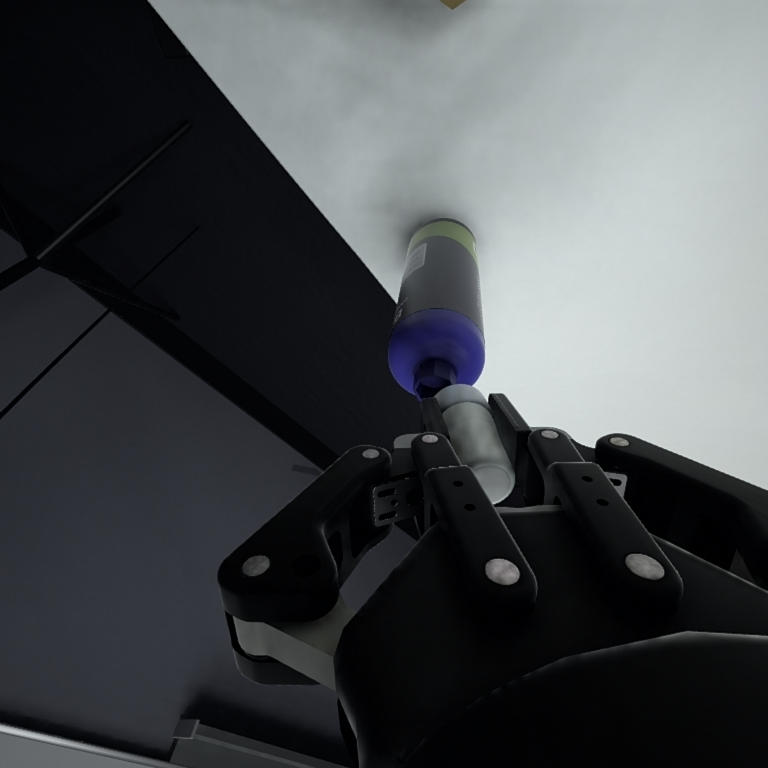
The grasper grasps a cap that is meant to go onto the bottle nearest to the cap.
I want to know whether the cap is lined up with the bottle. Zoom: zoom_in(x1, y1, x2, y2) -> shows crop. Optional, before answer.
zoom_in(300, 350, 540, 590)
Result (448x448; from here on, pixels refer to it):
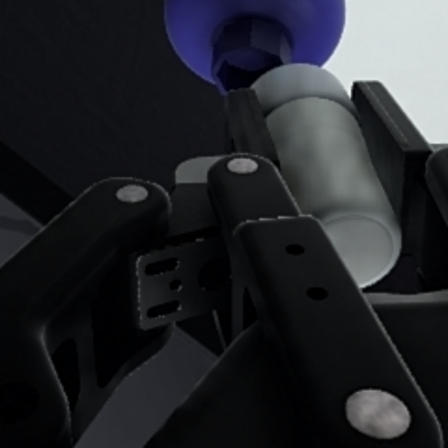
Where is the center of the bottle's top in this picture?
(249, 75)
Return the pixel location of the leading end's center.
(294, 111)
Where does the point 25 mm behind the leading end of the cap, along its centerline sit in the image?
(317, 169)
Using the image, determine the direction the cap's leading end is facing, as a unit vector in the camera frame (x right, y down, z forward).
[-0.02, -0.41, 0.91]
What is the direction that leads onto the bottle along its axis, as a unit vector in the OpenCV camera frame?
[0.13, -0.67, 0.73]
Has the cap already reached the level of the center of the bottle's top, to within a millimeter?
No
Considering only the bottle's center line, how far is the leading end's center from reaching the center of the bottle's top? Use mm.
15.4 mm
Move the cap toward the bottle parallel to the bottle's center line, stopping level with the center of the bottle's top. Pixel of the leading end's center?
(294, 66)
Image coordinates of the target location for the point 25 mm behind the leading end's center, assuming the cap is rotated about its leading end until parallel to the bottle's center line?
(294, 198)
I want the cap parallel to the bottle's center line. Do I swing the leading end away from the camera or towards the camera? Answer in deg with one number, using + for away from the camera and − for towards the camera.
-18
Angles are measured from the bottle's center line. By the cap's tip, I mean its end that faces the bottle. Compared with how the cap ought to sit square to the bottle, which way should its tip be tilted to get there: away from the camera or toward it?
Toward it
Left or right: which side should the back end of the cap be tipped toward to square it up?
Left
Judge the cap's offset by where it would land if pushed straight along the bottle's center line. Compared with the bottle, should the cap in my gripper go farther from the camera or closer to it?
It should go farther from the camera.
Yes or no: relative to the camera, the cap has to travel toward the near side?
No
